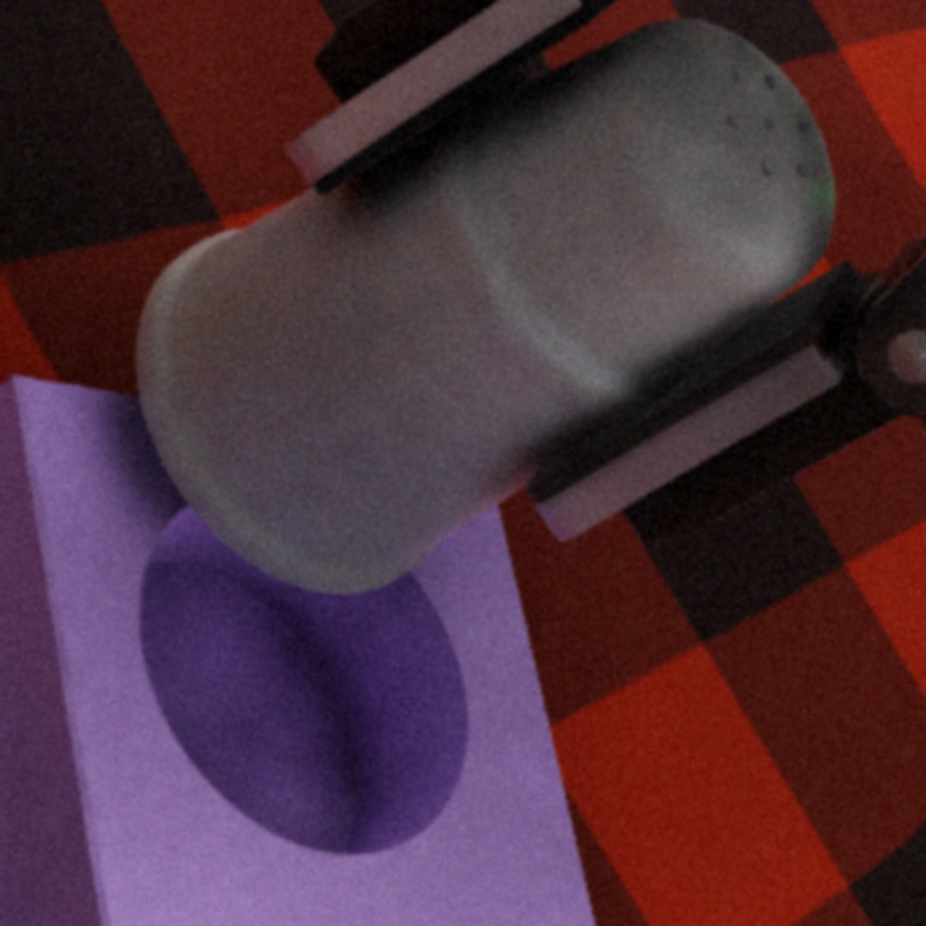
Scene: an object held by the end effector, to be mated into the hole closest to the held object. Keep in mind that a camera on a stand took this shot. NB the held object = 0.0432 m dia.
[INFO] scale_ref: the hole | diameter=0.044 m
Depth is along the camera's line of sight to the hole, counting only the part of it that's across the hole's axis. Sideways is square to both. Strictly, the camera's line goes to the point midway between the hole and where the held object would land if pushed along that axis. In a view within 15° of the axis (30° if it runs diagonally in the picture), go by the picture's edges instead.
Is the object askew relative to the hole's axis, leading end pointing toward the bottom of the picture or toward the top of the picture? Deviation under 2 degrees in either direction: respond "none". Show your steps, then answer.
Leading end at (291, 416)
50 mm back along its center line: (606, 225)
If it were straight, that would be at (586, 195)
The difference has a component of 35.8 px toward the bottom of the picture
At about 9.96 px/mm, that's 35.8 / 9.96 = 3.6 mm
Its back end leans asin(3.6 / 50) = 4° that way, so its leading end points toward the top of the picture
Answer: up
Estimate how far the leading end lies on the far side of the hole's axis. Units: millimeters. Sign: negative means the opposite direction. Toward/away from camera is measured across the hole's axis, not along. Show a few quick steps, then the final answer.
Leading end at (291, 416), hole at (310, 665)
Gap along the axis ≈ 6.2 mm
Pushed straight in, it lands at (258, 440)
Its miss has a component of 88.1 px to the far side
Scale that way ≈ 6.36 px/mm
Offset = 88.1 / 6.36 = 13.9 mm
Answer: 13.9
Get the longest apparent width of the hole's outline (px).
401 px
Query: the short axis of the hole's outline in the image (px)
287 px
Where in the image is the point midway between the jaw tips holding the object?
(437, 335)
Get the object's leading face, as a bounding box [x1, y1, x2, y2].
[131, 241, 437, 596]
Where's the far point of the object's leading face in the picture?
(396, 348)
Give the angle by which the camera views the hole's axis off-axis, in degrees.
45 degrees
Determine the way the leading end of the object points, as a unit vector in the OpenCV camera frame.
[-0.72, 0.38, 0.59]
